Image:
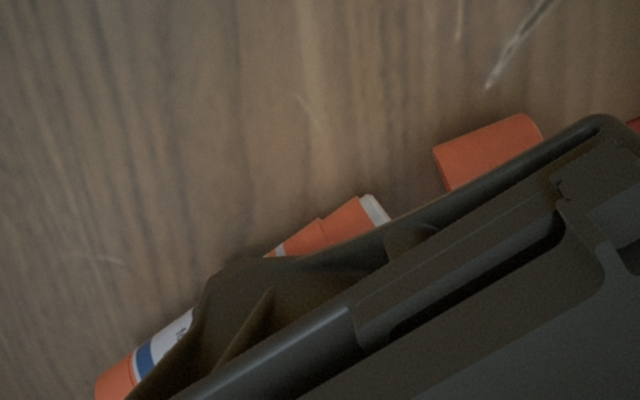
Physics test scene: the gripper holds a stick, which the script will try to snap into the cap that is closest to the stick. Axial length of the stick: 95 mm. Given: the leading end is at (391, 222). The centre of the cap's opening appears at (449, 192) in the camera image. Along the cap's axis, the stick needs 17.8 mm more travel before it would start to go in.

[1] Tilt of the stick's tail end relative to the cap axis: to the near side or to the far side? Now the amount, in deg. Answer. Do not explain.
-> 1° to the near side

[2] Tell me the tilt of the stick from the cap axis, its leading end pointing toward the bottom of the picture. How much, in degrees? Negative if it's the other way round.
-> -14

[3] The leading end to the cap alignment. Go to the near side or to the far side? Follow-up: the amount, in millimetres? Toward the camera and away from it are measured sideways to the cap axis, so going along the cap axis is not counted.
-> Unclear from this view: somewhere between 8.0 mm to the near side and 18.0 mm to the far side. A closer look or another angle would help.

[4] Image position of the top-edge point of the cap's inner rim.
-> (433, 151)

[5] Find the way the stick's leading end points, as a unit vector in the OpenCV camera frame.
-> [0.81, -0.58, -0.11]

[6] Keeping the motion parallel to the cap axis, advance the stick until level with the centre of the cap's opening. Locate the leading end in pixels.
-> (452, 198)
